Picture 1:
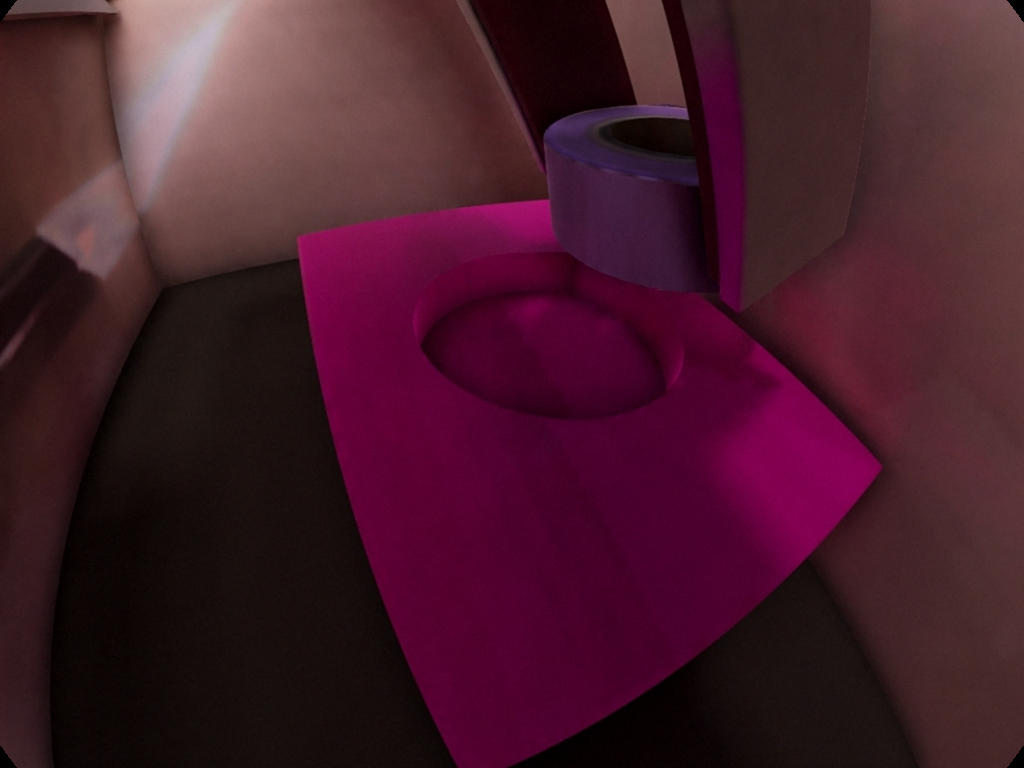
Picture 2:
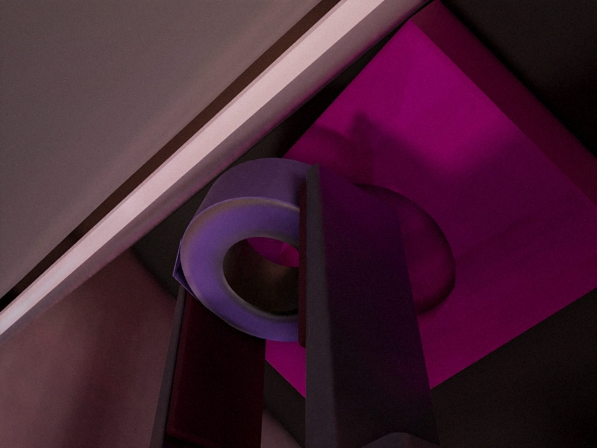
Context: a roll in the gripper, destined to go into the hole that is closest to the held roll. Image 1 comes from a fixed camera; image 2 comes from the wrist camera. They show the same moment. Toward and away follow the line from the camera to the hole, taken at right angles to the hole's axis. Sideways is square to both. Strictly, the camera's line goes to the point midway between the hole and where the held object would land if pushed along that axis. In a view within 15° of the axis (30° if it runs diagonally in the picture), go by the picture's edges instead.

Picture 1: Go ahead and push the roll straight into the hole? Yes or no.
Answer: No. Tilt the roll's tail end 10 deg right and 8 deg away from the camera, pivoting on its leading end. Move the roll 16.7 mm left and 15.0 mm toward the camera. Then push it straight in.
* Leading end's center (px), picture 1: [670, 218]
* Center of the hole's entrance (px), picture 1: [554, 310]
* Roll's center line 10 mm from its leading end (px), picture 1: [674, 168]
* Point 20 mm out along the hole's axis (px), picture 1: [571, 205]
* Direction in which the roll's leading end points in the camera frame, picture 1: [0.13, 0.65, 0.75]
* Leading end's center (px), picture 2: [280, 232]
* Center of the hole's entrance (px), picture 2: [361, 263]
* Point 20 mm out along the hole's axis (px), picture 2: [337, 301]
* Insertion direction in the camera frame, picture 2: [0.39, -0.43, 0.82]
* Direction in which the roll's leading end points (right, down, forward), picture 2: [0.23, -0.59, 0.78]
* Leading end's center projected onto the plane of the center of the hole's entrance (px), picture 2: [305, 204]
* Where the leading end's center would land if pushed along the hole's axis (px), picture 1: [648, 294]
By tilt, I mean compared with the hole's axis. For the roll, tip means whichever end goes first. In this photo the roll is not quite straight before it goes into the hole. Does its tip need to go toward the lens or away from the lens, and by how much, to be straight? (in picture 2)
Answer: Away from the lens, 3°
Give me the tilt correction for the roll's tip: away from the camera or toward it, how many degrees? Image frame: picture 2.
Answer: Away from the camera, 3°
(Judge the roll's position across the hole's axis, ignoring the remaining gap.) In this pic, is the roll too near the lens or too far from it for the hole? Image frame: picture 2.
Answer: Too near
